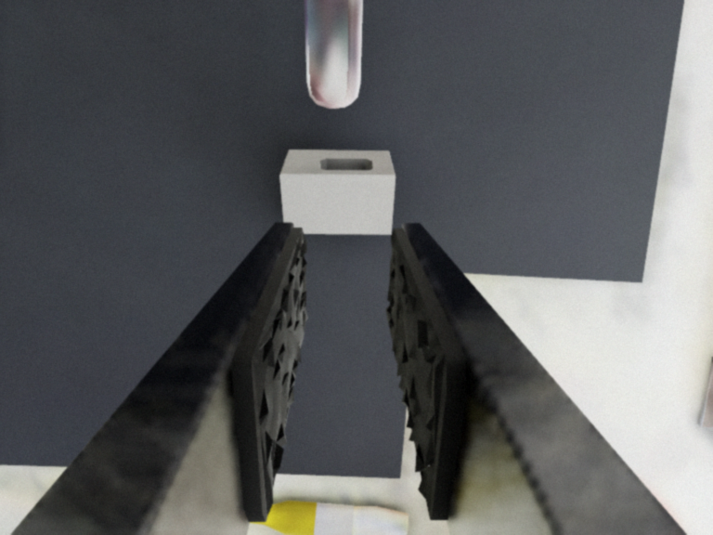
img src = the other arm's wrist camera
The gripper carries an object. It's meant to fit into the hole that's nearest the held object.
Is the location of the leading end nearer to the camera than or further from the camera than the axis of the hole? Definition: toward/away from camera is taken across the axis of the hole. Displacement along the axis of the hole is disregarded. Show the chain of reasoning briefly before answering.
Leading end at (333,106), hole at (346,164)
Gap along the axis ≈ 22.8 mm
Pushed straight in, it lands at (334,166)
Its miss has a component of 2.9 px nearer to the camera
Scale that way ≈ 0.89 px/mm
Offset = 2.9 / 0.89 = 3.3 mm
Answer: nearer

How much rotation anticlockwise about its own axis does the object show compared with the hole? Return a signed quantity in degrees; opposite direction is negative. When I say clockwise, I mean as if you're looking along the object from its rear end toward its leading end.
-20

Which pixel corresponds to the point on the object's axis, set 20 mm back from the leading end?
(333,45)

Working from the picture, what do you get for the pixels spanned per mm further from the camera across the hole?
0.9

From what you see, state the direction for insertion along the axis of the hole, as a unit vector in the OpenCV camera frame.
[-0.02, 0.83, 0.55]

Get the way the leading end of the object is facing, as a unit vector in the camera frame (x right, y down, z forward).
[-0.03, 0.84, 0.54]

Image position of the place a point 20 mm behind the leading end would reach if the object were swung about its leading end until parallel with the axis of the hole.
(333,45)
